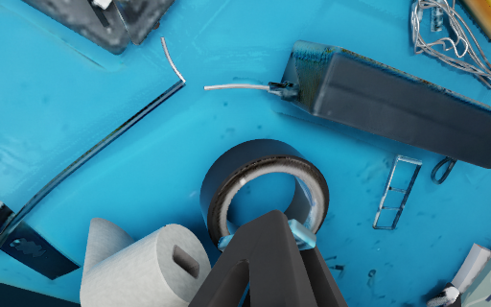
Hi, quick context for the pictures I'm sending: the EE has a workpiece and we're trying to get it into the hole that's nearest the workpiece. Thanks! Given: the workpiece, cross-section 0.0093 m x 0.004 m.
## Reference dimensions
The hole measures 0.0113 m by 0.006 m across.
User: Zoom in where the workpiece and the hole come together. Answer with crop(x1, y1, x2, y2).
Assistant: crop(110, 77, 340, 307)
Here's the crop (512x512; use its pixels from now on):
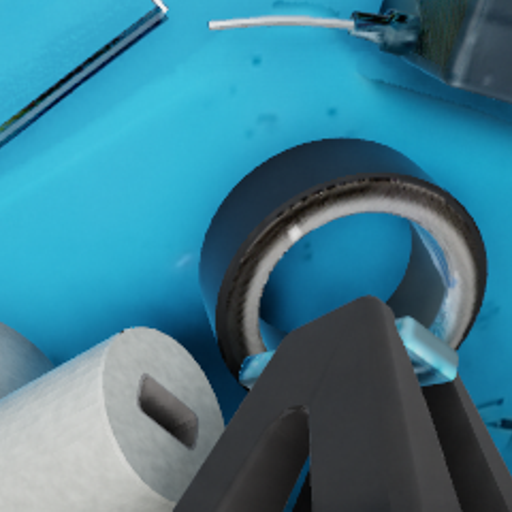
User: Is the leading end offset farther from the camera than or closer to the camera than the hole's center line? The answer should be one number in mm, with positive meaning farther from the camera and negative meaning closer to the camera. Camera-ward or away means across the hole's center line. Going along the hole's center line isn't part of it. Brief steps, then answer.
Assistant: Leading end at (264, 385), hole at (168, 411)
Gap along the axis ≈ 15.5 mm
Pushed straight in, it lands at (174, 429)
Its miss has a component of 1.5 px closer to the camera
Scale that way ≈ 4.31 px/mm
Offset = 1.5 / 4.31 = 0.3 mm
So: -0.3
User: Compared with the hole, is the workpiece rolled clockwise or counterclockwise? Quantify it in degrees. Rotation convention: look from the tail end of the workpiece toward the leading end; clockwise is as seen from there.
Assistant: 3° counterclockwise
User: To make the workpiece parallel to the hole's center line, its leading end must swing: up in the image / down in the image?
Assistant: down
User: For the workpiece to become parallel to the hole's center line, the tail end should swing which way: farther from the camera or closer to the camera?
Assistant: farther
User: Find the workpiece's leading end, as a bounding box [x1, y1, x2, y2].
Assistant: [233, 354, 293, 415]
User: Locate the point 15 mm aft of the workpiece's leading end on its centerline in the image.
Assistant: (343, 368)
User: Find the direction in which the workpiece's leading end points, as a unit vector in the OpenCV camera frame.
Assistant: [-0.66, 0.30, 0.68]
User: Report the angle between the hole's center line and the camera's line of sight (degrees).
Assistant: 55
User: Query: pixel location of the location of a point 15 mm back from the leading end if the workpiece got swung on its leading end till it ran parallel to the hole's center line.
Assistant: (358, 338)
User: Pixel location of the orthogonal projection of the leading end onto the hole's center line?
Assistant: (257, 367)
